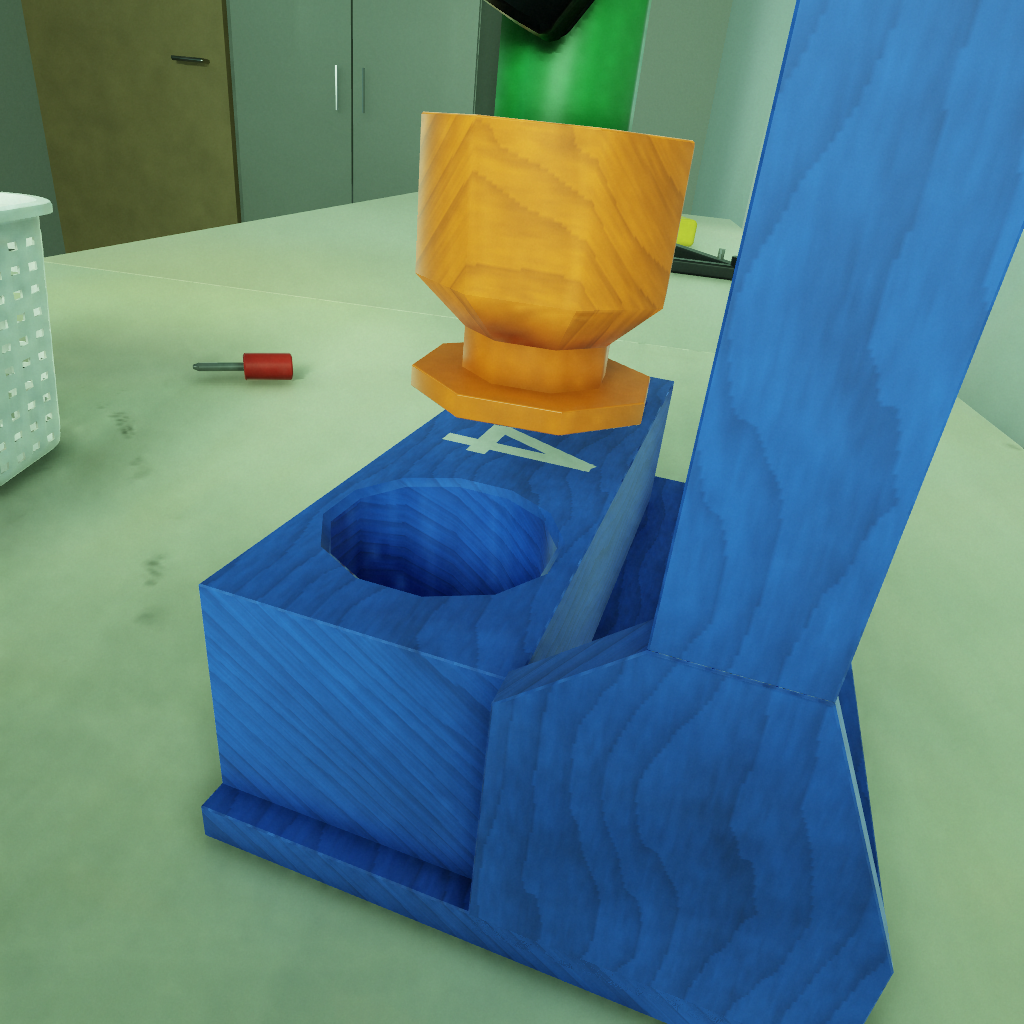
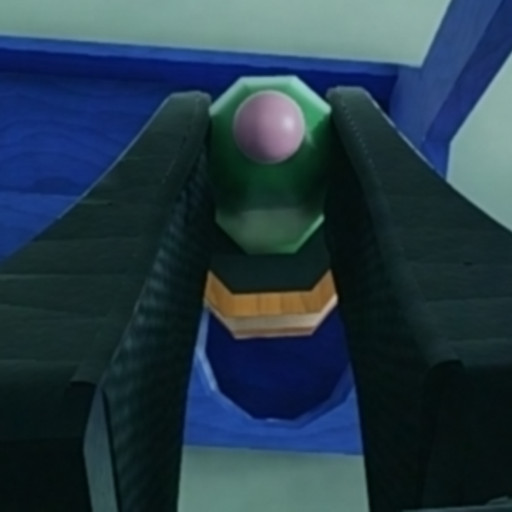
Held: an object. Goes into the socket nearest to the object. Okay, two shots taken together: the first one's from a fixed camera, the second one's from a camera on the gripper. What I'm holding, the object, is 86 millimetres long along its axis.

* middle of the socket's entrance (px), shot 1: (443, 528)
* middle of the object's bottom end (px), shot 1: (532, 391)
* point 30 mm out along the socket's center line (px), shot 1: (452, 382)
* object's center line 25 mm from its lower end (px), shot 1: (549, 245)
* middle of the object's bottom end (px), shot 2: (271, 241)
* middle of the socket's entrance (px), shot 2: (281, 321)
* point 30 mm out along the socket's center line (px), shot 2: (283, 307)
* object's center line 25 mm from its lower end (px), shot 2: (271, 217)
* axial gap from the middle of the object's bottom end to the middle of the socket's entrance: 30.0 mm
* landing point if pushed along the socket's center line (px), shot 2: (271, 263)
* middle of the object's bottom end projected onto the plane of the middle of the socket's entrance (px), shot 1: (515, 537)
